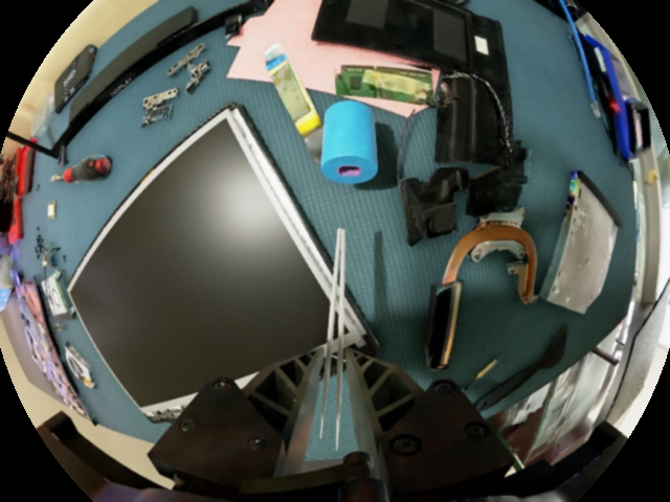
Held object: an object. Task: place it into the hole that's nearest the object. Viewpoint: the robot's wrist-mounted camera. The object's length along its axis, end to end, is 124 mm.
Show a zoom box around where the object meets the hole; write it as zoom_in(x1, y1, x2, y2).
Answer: zoom_in(250, 110, 430, 290)
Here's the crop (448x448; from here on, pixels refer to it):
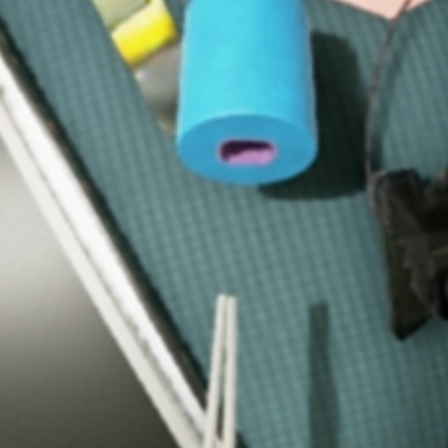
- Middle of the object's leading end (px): (227, 296)
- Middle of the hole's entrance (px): (246, 152)
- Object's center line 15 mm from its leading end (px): (223, 375)
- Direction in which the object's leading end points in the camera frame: [0.05, -1.00, 0.08]
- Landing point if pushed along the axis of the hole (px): (229, 160)
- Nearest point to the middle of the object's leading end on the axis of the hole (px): (245, 291)
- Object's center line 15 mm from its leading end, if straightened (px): (225, 374)
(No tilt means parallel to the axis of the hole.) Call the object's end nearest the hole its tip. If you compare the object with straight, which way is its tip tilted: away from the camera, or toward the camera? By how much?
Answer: Toward the camera, 7 degrees
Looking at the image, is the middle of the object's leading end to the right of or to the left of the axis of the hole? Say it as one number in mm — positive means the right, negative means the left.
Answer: -3.4
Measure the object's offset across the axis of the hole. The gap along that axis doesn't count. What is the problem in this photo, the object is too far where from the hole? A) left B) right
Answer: A
